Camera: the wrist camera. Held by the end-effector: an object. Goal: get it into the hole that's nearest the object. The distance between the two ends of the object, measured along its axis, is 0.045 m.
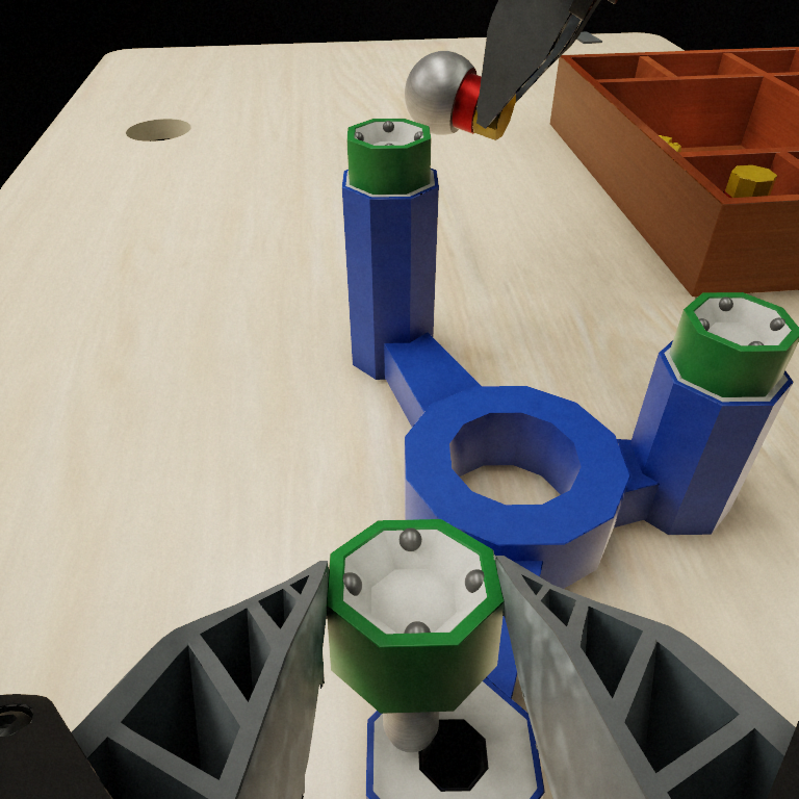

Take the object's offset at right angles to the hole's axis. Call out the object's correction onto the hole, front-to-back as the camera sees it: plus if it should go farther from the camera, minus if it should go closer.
-2.4 mm
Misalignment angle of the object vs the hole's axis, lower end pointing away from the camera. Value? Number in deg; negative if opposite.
-10
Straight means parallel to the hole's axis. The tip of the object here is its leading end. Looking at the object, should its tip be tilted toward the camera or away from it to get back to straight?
away
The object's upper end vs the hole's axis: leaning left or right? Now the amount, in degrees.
1 deg left
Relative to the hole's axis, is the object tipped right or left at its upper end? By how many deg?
1 deg left
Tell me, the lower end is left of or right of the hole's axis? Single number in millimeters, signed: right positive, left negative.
-9.0
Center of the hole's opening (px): [452, 754]
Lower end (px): [410, 731]
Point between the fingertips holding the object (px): [413, 600]
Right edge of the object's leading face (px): [435, 733]
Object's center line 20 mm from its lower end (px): [411, 668]
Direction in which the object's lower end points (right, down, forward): [0.00, 0.86, 0.51]
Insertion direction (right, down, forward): [0.00, 0.75, 0.66]
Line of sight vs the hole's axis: 22 deg
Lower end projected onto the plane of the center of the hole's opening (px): [410, 737]
